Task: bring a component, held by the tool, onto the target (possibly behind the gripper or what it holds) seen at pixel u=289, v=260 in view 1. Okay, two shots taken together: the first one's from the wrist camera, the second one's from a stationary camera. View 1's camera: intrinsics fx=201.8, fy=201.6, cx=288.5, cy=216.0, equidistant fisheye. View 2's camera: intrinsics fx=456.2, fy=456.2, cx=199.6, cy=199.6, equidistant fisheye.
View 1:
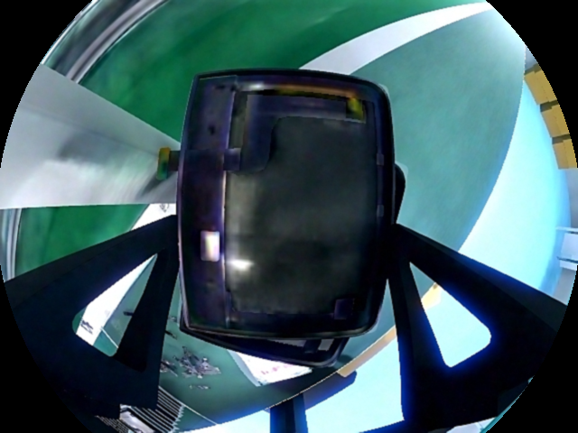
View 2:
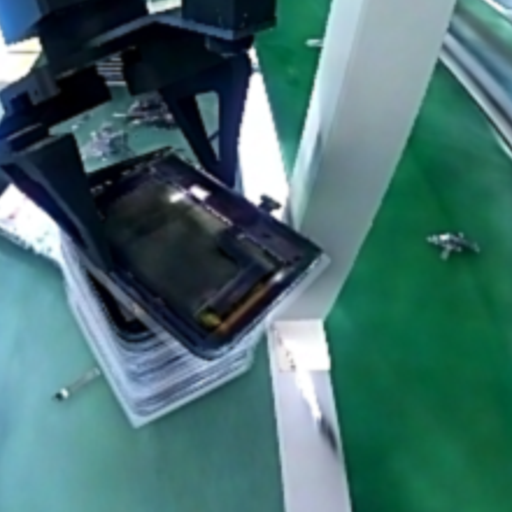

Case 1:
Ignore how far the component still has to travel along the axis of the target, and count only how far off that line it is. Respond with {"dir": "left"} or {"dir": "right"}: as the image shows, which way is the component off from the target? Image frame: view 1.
{"dir": "left"}
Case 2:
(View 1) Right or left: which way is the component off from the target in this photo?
It's off to the left.
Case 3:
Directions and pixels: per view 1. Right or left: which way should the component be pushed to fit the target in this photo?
It should be pushed to the right.
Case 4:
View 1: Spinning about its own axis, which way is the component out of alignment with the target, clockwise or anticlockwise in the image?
It's out anticlockwise.
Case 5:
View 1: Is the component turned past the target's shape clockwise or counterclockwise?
counterclockwise
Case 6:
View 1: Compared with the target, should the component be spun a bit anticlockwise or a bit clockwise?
clockwise
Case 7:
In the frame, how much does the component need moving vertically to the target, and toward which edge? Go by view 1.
25.2 mm, toward the bottom edge
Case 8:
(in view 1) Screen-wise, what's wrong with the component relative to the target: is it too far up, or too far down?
It's too far up on the screen.
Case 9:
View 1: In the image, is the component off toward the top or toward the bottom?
Top
